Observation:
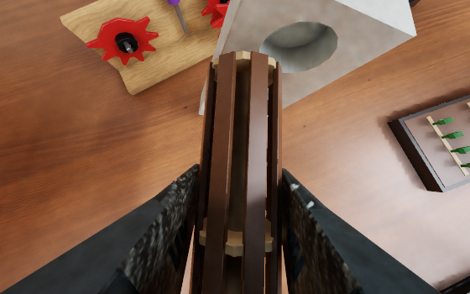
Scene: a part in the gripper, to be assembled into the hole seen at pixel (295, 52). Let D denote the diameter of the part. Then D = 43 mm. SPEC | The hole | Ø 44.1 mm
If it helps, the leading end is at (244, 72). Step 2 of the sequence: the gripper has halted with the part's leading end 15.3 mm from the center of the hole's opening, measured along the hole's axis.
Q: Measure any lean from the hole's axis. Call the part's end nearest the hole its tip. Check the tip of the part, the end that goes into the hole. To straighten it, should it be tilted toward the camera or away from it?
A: Away from it
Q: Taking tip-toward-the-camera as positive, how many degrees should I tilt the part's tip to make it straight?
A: -5 degrees
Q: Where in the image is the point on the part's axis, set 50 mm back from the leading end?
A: (240, 156)
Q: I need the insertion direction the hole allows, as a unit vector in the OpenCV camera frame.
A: [0.08, -0.96, 0.26]
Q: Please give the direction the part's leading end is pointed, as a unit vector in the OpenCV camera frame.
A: [0.05, -0.98, 0.17]
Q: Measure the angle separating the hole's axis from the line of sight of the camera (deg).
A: 52 degrees
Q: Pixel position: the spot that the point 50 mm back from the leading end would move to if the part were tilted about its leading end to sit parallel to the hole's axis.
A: (238, 156)
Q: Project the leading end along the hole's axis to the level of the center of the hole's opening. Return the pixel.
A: (245, 50)
